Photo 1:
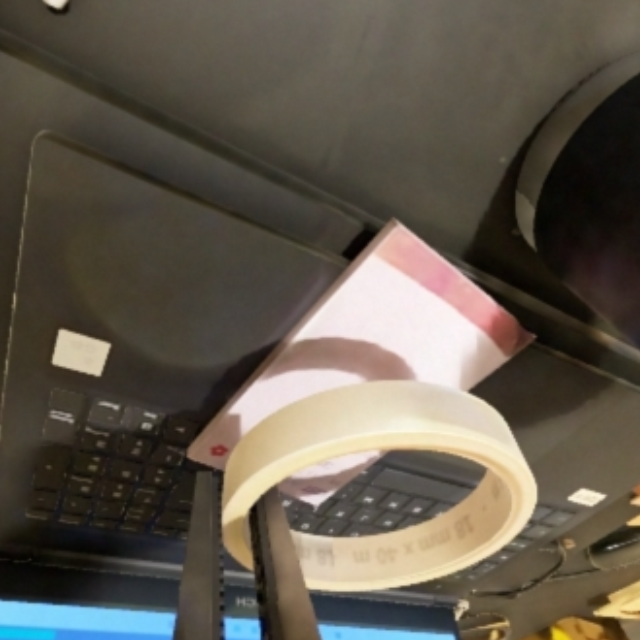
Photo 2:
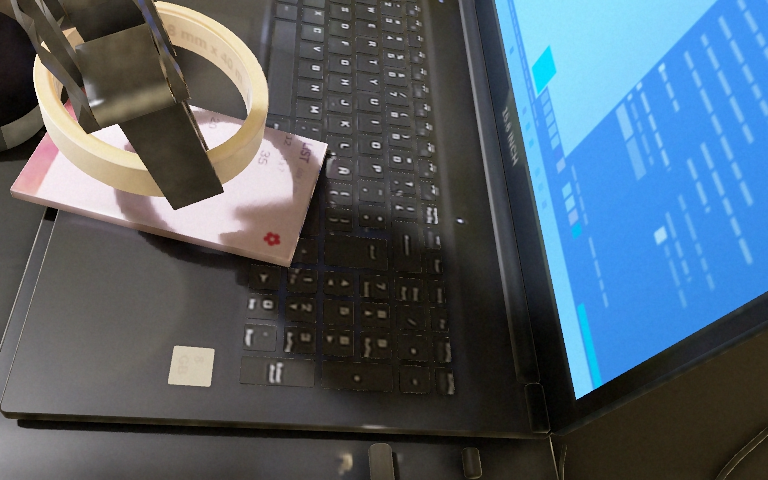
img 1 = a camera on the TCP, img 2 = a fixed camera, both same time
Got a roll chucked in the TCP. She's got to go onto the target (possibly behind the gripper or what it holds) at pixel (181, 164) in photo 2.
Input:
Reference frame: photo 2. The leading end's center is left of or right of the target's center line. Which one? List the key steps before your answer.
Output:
Leading end at (157, 108), target at (181, 164)
Gap along the axis ≈ 49.5 mm
Pushed straight on, it lands at (163, 177)
Its miss has a component of 19.5 px left
Scale that way ≈ 2.02 px/mm
Offset = 19.5 / 2.02 = 9.7 mm
Answer: left

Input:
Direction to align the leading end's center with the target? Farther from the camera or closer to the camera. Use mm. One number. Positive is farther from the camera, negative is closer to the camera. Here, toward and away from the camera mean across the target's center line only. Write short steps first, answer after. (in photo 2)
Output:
Photo 2: leading end at (157, 108), target at (181, 164)
Photo 1: leading end at (364, 479), target at (347, 402)
Let g be the gap along the axis, d the offset away from photo 2's camera, and s the offset to the right in photo 2
s ≈ -9.6 mm
In photo 2 it looks 25.3 mm out along the axis: 0.64 g + 0.77 d + 0.02 s = 25.3
In photo 1 it looks -1.8 mm across the axis (right is positive): 0.84 d - 0.53 s = -1.8
Solving: g = 49.7 mm, d = -8.2 mm
Answer: 8.2

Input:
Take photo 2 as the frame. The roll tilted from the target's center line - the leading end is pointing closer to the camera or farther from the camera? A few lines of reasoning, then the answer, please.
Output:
Leading end at (157, 108)
10 mm back along its center line: (157, 93)
If it were straight, that would be at (156, 92)
The difference has a component of 1.4 px closer to the camera
At about 1.63 px/mm, that's 1.4 / 1.63 = 0.9 mm
Its back end leans asin(0.9 / 10) = 5° that way, so its leading end points farther from the camera
Answer: farther

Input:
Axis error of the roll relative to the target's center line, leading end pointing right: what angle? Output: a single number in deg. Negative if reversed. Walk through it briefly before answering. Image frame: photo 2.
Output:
Leading end at (157, 108)
10 mm back along its center line: (157, 93)
If it were straight, that would be at (156, 92)
The difference has a component of 0.6 px right
At about 2.39 px/mm, that's 0.6 / 2.39 = 0.3 mm
Its back end leans asin(0.3 / 10) = 2° that way, so its leading end points left
Answer: -2
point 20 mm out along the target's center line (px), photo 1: (357, 436)
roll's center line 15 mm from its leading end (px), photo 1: (370, 517)
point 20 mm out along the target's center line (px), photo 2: (180, 138)
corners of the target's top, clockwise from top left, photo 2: (82, 74), (328, 142), (292, 264), (6, 190)
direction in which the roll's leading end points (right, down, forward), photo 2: [-0.26, 0.48, 0.84]
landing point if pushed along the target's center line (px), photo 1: (338, 384)
